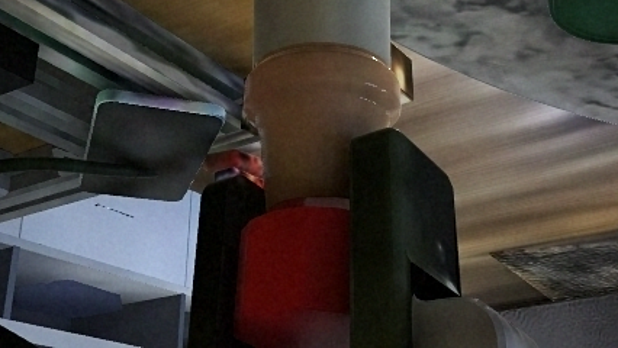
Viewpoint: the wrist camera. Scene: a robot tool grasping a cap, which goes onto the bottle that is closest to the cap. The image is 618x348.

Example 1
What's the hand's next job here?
Tilt the cap's back end 6.7° farther from the camera, pivoting on its leading end. Move the cap 3.9 mm farther from the camera. Then guide it straight on.
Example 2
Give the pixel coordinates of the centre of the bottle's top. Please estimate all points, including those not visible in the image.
(321, 215)
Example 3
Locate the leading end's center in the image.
(318, 240)
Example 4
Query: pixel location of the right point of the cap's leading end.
(397, 242)
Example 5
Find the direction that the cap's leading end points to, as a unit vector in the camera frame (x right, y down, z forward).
[0.03, -0.87, 0.50]
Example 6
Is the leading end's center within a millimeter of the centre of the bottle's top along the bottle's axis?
no
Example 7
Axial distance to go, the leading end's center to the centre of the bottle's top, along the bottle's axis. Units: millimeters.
5.3 mm
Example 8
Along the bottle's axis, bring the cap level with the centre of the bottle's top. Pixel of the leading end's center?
(319, 207)
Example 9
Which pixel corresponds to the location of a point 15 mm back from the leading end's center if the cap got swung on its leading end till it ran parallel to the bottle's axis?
(318, 338)
